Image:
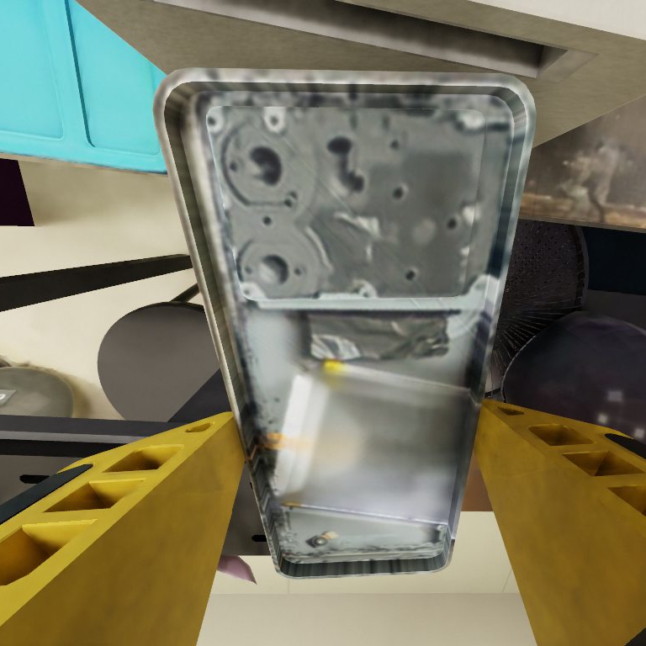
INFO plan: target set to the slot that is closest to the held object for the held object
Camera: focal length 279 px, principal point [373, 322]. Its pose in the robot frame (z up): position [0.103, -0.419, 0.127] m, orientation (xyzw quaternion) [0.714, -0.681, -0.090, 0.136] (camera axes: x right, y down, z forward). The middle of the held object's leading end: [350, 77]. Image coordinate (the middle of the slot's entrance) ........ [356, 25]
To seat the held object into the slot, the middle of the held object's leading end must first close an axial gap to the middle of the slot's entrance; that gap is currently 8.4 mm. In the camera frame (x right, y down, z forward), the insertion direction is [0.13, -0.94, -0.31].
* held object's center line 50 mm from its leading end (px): [357, 310]
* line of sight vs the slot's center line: 62 deg
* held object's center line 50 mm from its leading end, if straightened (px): [329, 314]
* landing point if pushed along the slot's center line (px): [355, 24]
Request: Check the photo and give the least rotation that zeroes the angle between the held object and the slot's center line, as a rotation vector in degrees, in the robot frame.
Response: [0, 5, -8]
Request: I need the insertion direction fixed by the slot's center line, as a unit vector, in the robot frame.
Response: [1.00, -0.08, 0.00]
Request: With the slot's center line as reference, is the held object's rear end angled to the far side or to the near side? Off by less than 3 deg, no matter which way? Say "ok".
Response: far side
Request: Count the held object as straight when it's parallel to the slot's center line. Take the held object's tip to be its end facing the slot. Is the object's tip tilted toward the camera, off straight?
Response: Yes.
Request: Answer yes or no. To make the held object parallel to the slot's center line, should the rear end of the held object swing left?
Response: yes
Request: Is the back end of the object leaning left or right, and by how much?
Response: Right, 8°
